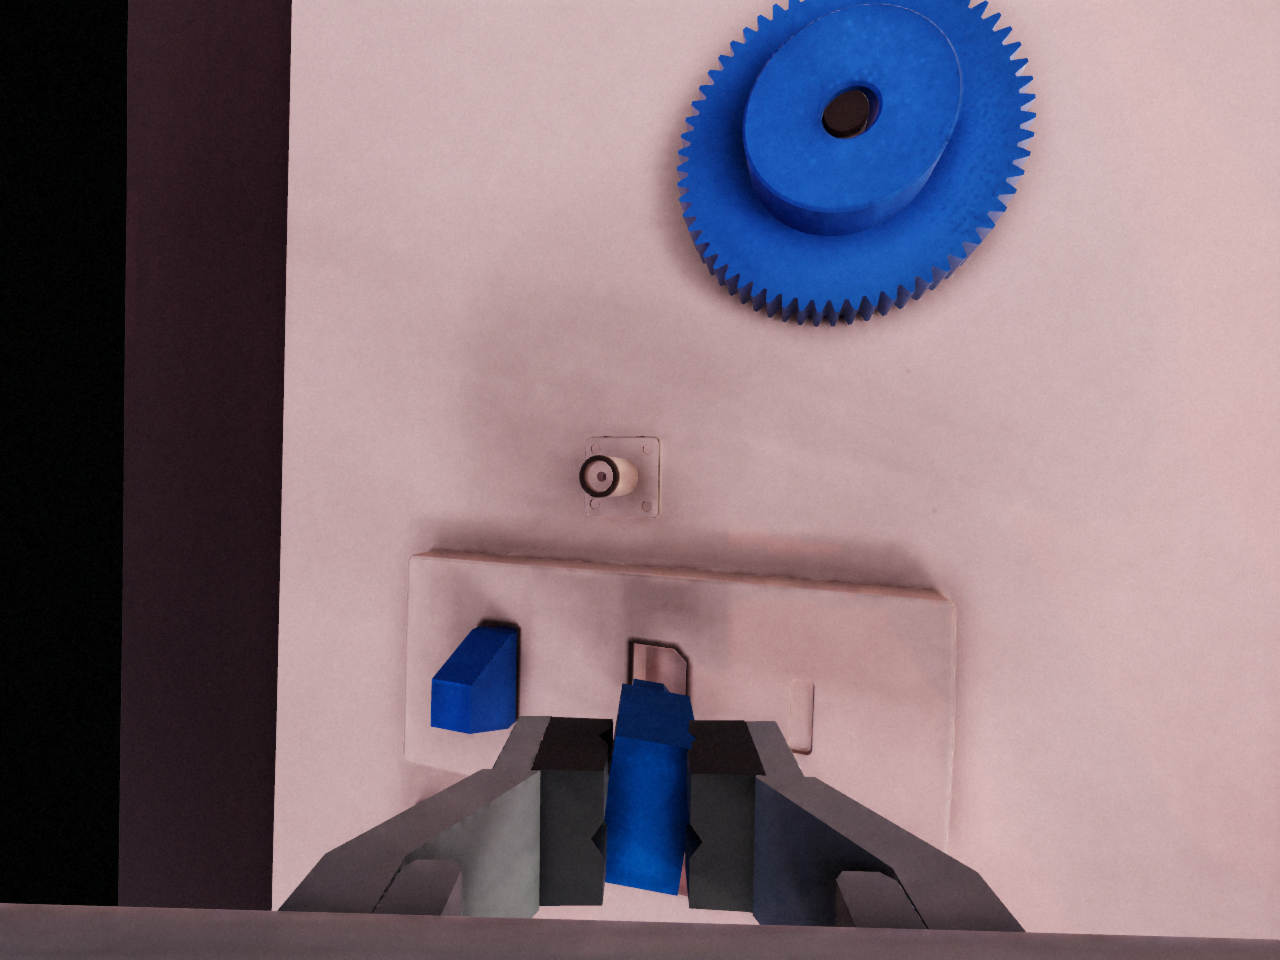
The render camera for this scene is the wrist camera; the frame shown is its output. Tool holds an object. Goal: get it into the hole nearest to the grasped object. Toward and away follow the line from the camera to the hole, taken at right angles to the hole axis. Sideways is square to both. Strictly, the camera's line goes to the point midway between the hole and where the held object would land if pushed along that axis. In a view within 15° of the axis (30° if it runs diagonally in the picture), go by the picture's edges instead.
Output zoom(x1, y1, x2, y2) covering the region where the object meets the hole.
zoom(510, 580, 770, 840)
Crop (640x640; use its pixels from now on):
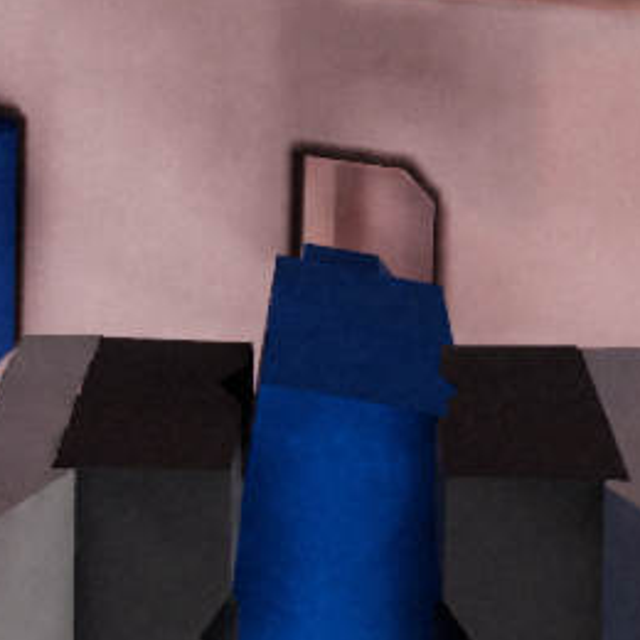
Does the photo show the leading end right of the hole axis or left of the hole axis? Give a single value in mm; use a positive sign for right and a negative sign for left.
+1.0
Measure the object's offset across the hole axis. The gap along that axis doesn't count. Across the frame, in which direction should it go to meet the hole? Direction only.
left
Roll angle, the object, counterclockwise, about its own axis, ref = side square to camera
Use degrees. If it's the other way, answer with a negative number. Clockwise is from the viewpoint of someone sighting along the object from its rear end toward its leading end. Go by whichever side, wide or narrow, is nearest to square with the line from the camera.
-9
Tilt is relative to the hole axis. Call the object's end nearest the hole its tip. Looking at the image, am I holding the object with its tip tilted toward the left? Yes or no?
Yes
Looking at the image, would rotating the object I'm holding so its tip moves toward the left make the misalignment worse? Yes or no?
Yes
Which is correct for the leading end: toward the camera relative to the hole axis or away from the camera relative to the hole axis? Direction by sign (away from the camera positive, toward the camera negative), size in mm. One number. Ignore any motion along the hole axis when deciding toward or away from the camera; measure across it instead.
+1.5
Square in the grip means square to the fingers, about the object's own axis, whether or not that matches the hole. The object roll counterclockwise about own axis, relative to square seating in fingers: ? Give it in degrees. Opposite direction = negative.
-9
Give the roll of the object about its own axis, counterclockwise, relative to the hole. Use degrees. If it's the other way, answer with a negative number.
-8
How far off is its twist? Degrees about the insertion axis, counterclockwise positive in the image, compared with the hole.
-8
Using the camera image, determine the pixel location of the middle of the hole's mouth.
(364, 282)
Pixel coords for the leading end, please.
(336, 356)
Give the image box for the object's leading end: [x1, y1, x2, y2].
[270, 243, 398, 462]
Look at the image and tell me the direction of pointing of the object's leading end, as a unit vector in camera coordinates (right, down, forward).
[0.02, -0.03, 1.00]
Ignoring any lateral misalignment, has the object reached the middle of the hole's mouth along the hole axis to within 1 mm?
No
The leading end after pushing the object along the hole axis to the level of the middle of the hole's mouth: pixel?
(366, 304)
